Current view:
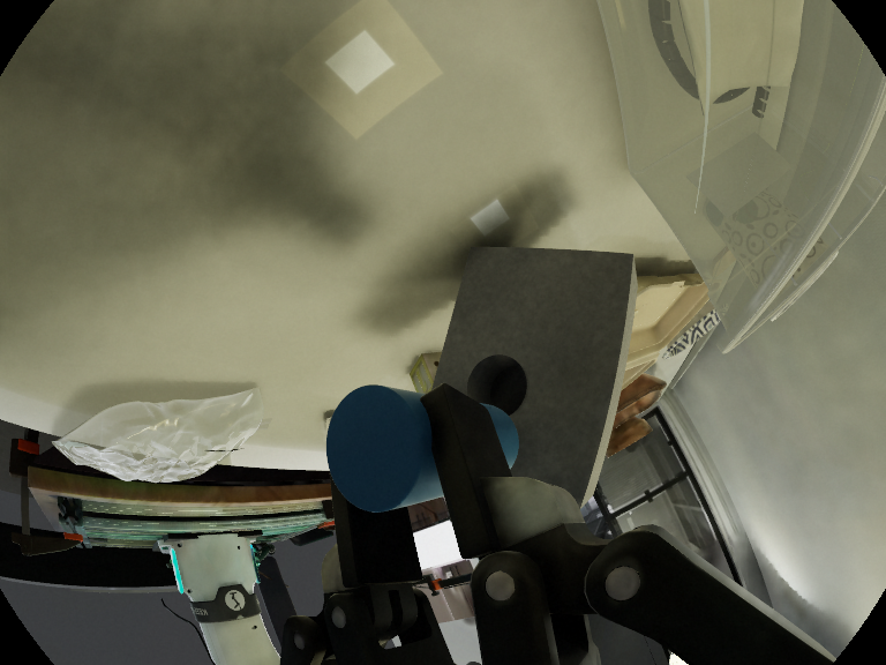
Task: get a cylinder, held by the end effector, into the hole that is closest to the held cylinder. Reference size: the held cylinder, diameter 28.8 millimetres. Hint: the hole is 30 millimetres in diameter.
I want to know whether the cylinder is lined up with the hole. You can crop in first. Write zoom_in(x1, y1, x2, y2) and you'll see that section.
zoom_in(250, 260, 570, 580)
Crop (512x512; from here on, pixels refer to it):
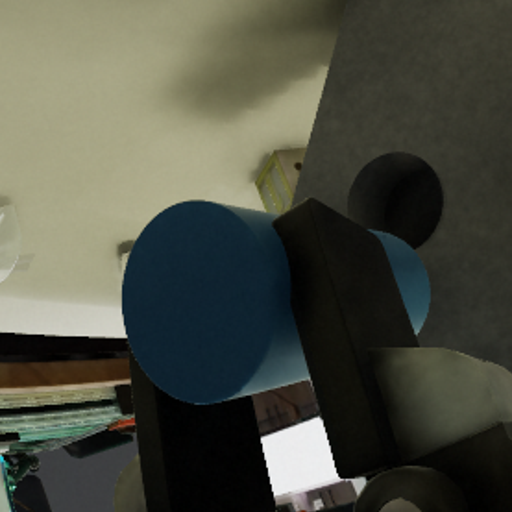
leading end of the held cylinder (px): [370, 294]
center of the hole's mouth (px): [393, 203]
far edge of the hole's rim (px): [348, 197]
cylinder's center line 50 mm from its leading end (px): [228, 301]
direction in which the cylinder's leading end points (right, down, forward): [0.52, 0.24, 0.82]
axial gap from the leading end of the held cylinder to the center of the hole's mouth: 31 mm
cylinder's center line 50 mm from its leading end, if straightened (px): [223, 292]
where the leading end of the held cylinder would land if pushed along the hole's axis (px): [420, 293]

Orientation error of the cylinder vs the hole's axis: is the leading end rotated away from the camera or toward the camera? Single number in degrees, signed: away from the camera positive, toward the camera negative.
1

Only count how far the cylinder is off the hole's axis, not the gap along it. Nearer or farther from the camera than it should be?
nearer

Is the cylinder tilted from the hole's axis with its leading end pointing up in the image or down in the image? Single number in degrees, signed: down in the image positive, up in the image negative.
-1
